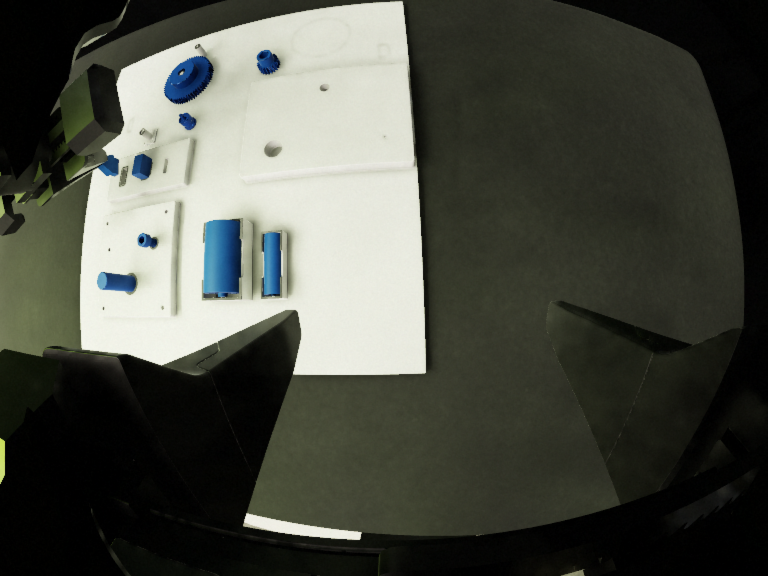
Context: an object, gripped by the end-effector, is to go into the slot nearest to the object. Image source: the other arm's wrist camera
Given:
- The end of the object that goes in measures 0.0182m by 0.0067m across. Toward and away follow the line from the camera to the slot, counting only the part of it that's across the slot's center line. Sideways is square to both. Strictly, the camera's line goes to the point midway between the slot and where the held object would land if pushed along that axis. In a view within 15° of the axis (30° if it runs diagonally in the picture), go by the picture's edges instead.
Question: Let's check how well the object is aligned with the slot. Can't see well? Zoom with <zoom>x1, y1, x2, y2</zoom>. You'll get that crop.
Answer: <zoom>70, 130, 170, 230</zoom>
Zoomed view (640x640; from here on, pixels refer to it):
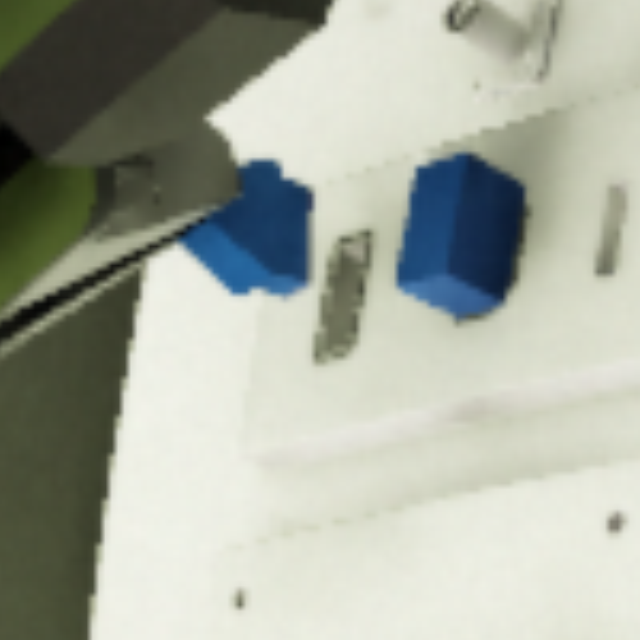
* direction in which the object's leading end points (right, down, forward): [0.07, -0.02, 1.00]
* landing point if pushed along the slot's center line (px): (353, 270)
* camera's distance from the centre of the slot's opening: 41.6 cm
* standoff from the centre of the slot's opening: 14.3 mm
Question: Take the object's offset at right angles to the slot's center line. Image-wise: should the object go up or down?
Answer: Down
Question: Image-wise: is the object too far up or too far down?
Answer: Too far up
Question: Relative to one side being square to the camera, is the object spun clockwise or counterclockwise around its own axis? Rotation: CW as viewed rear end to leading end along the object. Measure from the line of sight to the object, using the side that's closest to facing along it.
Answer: counterclockwise
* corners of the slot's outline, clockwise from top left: (337, 248), (366, 239), (348, 346), (319, 354)
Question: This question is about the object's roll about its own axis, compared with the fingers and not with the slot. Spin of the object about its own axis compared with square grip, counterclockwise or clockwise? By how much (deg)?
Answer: clockwise, 7°
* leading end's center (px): (299, 243)
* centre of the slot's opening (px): (342, 296)
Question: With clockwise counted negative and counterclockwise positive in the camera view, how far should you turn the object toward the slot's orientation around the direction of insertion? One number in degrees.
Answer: -10°
